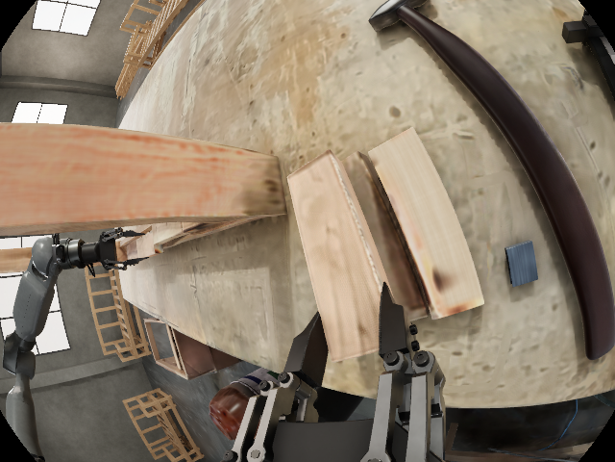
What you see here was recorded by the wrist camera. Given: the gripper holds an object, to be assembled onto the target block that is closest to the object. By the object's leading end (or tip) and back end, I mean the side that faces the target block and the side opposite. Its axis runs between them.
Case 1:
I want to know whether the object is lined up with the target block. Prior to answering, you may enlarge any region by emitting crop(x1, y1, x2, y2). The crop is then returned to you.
crop(160, 30, 540, 410)
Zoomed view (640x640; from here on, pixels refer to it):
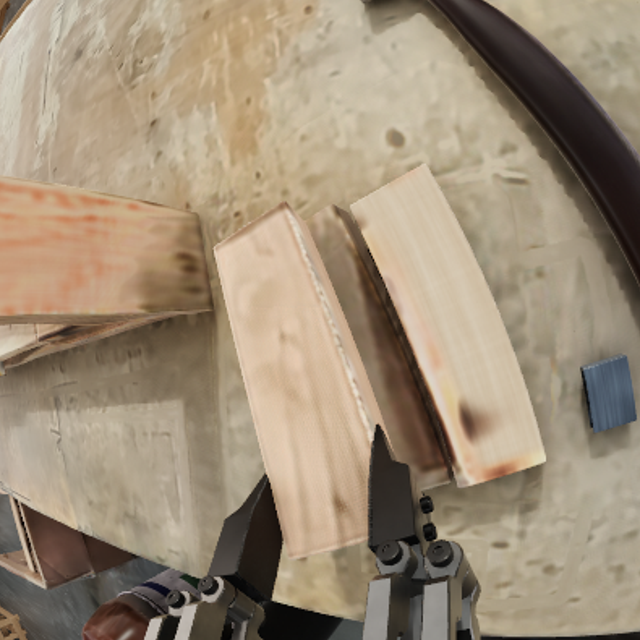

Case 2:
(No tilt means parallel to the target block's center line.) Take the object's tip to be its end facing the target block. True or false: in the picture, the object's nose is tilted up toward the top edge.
False

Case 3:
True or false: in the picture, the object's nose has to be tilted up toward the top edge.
True

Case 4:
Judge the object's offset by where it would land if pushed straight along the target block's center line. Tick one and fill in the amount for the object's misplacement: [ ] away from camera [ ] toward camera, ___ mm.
Away from camera, 7.3 mm

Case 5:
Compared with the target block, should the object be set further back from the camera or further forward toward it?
Further forward

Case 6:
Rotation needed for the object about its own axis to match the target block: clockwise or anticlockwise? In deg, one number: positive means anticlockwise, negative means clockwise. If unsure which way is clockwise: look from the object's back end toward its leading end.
-4
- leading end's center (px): [312, 370]
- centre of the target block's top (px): [353, 356]
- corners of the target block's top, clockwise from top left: [260, 248], [332, 201], [452, 483], [364, 507]
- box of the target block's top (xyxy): [260, 201, 452, 507]
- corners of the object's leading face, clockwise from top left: [237, 265], [306, 222], [416, 522], [312, 553]
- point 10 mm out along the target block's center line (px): [346, 358]
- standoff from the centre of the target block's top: 34.7 mm
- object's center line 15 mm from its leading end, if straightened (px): [296, 374]
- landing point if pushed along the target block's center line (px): [341, 362]
